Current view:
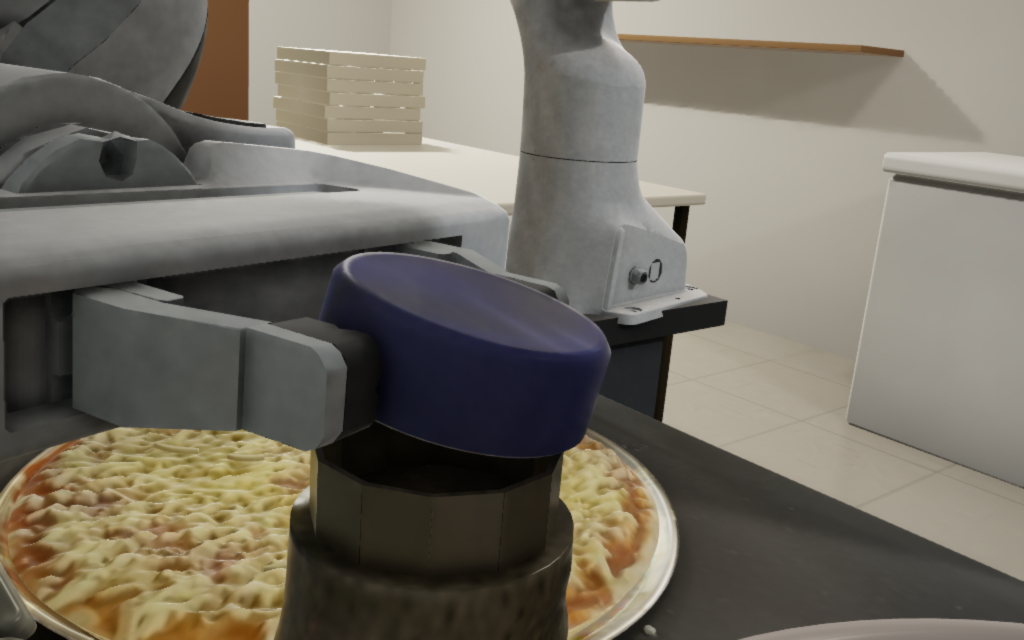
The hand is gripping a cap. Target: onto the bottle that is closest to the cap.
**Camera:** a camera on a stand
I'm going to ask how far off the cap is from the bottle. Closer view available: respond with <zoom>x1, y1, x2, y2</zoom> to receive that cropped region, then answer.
<zoom>110, 170, 550, 610</zoom>
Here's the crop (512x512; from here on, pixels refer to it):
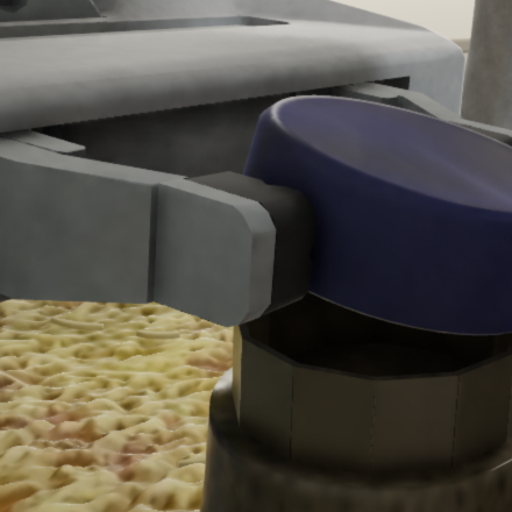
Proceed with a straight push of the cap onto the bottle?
Not yet. Swing the cap's top 13 degrees left, pivoting on its leading end. Move the cap 0.0014 m left and 0.0018 m to the near side. Then slide it straight on.
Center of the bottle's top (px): [382, 314]
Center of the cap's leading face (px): [394, 257]
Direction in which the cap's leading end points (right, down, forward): [-0.29, 0.92, 0.25]
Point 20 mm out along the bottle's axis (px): [389, 205]
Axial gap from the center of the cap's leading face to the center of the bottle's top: 0.0100 m
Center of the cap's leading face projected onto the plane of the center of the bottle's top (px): [390, 311]
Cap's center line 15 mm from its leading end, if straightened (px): [399, 174]
